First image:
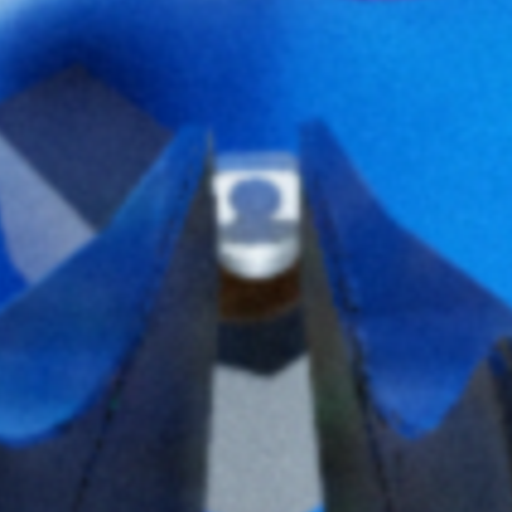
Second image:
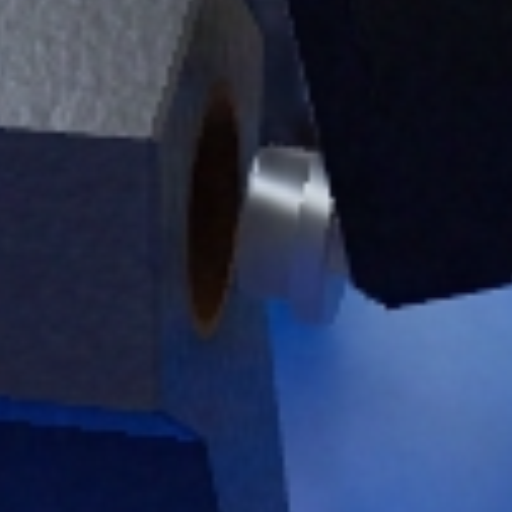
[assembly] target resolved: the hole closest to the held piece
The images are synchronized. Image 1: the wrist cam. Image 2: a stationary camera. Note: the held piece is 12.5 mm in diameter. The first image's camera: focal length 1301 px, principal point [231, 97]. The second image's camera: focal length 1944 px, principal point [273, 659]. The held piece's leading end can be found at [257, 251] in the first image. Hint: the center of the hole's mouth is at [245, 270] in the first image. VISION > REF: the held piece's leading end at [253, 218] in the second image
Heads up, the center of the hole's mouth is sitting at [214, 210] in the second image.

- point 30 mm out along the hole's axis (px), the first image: [232, 75]
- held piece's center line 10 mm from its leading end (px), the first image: [254, 185]
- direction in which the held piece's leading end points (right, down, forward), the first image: [0.05, 0.83, 0.55]
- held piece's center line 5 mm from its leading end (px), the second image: [325, 231]
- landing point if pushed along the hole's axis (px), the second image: [209, 215]
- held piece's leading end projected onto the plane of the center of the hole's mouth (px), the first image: [259, 269]
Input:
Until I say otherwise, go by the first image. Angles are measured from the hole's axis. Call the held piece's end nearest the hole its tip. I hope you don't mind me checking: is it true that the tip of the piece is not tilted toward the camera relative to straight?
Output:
No
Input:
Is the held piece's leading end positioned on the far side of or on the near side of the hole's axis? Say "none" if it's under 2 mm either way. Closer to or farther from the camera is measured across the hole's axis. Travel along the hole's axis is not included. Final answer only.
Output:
none
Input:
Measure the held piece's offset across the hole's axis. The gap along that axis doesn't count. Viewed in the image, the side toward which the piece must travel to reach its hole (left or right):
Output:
Left
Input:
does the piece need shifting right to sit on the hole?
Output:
no
